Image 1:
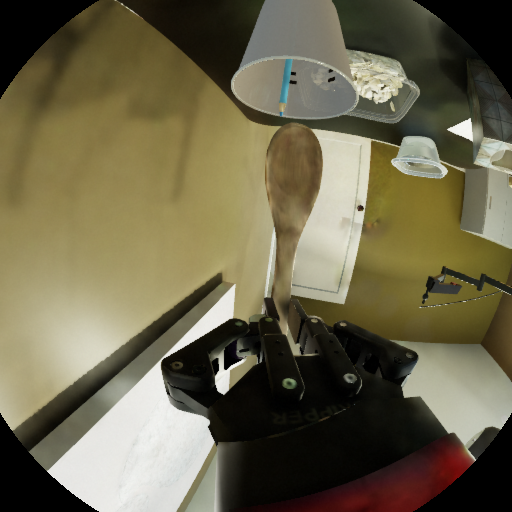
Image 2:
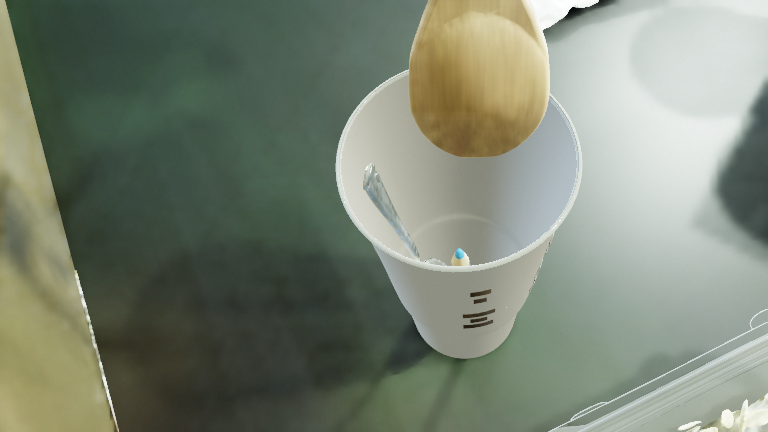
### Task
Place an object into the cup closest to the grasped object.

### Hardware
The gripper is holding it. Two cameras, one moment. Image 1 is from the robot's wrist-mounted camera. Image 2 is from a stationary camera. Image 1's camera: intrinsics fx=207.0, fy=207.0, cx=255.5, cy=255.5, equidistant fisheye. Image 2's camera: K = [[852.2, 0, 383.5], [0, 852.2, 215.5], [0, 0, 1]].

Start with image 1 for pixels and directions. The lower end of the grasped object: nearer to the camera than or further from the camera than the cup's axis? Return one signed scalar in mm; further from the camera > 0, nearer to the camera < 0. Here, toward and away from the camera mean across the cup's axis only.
13.0

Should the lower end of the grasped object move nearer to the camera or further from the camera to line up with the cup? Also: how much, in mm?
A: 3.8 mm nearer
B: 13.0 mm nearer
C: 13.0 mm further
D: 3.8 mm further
B

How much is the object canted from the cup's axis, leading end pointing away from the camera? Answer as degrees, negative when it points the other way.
7

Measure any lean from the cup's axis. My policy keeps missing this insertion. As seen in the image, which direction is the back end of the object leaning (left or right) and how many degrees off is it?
Right, 2 degrees

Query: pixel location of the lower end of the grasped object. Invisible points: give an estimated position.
(298, 124)

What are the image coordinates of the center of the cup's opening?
(294, 95)

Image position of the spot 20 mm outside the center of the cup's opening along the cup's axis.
(292, 116)

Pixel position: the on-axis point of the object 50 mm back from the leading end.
(294, 181)

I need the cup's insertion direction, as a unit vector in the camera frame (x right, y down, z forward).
[0.11, -0.96, -0.27]

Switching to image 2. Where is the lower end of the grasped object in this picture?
(478, 153)

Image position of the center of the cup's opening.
(456, 157)

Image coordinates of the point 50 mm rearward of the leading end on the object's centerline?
(477, 55)

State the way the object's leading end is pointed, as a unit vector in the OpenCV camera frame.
[0.09, 0.57, 0.81]

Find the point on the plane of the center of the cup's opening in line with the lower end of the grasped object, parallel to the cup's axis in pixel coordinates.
(478, 181)

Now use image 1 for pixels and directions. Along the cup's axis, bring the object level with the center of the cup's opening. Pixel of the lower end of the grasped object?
(299, 103)

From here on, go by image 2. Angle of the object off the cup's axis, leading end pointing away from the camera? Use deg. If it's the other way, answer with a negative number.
-8

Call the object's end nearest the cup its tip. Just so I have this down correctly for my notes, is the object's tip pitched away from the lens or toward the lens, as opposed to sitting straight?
Toward

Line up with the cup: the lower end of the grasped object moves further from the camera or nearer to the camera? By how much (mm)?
further, 11.1 mm

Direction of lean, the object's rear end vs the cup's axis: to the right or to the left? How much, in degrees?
0°
